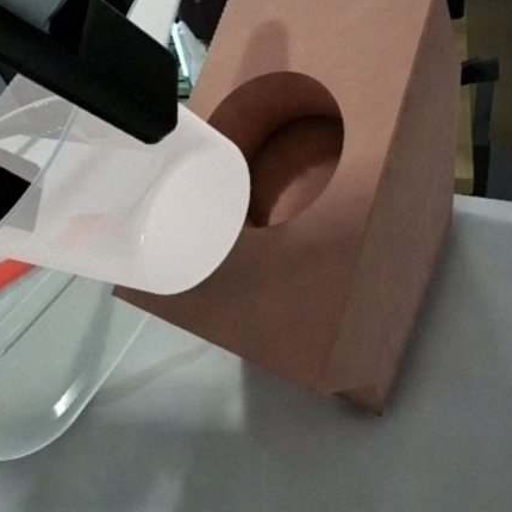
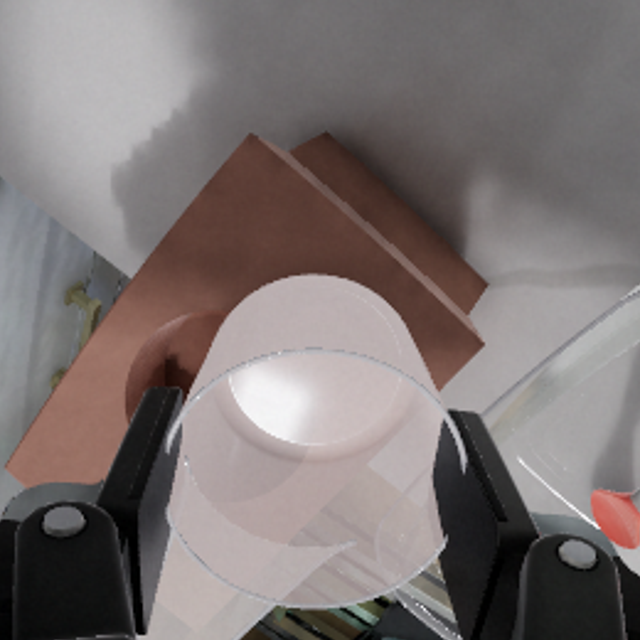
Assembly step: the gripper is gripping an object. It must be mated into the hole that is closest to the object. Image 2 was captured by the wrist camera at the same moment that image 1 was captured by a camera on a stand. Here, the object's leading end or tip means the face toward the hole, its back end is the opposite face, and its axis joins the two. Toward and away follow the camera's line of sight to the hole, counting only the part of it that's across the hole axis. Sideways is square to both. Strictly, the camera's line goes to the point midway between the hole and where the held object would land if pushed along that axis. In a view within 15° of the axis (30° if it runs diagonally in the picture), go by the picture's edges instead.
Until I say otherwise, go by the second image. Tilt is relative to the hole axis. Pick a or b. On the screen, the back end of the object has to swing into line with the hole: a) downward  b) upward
b

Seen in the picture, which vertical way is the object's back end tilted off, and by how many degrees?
Down, 11°

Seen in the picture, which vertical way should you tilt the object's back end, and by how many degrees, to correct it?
Up, 11°

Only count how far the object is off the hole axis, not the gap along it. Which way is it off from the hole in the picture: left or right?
Right

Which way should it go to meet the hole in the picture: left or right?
Left

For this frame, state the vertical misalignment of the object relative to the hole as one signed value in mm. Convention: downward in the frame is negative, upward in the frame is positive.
+11 mm

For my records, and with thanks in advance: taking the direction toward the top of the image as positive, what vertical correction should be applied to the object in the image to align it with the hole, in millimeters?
-11 mm

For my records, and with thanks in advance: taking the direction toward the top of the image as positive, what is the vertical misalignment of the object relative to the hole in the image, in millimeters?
+11 mm

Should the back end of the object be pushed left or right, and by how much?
Left, 7°

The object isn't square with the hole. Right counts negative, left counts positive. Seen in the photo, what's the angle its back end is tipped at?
-7°

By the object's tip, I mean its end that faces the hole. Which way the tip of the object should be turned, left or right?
It should be turned to the right.
